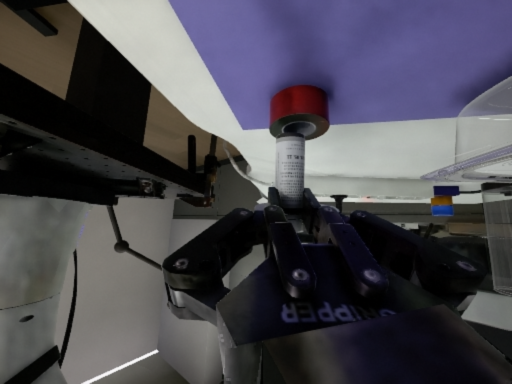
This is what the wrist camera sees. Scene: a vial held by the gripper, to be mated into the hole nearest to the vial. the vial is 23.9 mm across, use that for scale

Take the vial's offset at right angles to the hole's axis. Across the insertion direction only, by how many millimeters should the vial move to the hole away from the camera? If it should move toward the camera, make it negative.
+11 mm
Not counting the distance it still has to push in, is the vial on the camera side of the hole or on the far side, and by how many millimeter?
On the camera side, 11 mm.
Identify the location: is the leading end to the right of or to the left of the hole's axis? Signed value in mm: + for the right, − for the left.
-7
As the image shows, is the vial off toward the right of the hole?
No
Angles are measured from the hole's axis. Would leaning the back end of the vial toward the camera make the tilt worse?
No
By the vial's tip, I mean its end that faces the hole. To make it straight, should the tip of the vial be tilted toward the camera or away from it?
The tip should be tilted 10° away from the camera.
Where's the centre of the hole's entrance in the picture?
(298, 129)
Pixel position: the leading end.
(290, 135)
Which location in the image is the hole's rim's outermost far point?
(298, 136)
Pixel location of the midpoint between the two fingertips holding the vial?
(287, 198)
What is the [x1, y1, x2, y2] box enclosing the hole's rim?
[283, 122, 314, 136]
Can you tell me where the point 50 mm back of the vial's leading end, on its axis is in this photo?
(289, 196)
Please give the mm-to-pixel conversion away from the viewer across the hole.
0.5
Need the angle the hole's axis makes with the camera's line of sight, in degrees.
63°
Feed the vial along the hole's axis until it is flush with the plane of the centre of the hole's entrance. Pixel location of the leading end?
(290, 123)
